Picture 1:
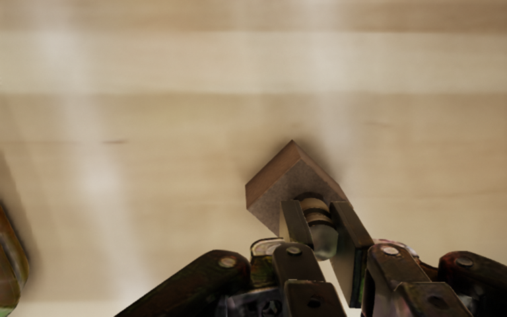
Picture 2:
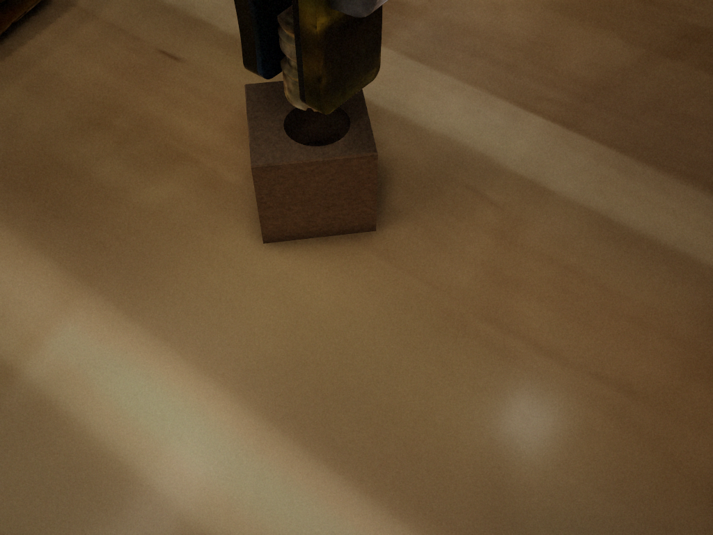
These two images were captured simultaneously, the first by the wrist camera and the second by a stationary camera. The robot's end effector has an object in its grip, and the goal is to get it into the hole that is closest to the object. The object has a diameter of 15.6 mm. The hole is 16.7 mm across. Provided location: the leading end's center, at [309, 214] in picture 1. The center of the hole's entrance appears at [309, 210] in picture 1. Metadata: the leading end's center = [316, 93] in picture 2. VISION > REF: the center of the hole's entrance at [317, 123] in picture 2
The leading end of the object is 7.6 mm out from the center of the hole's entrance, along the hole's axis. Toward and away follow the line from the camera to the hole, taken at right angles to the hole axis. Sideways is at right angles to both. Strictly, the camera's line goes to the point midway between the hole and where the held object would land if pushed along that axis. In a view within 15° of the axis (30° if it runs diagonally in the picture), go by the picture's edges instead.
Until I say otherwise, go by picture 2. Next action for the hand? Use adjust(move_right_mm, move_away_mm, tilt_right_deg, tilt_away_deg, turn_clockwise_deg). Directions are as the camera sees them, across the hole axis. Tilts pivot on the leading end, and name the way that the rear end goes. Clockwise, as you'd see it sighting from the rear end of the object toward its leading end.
adjust(-0.3, -2.0, 1, 1, 0)
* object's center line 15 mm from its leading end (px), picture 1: [315, 233]
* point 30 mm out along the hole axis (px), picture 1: [322, 246]
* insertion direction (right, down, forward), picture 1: [-0.04, -0.29, 0.95]
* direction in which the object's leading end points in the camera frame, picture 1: [-0.03, -0.32, 0.95]
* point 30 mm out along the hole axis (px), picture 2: [310, 17]
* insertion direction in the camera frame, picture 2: [0.00, 0.62, 0.78]
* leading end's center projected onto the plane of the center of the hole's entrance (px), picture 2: [318, 118]
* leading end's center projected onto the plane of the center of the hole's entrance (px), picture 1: [306, 206]
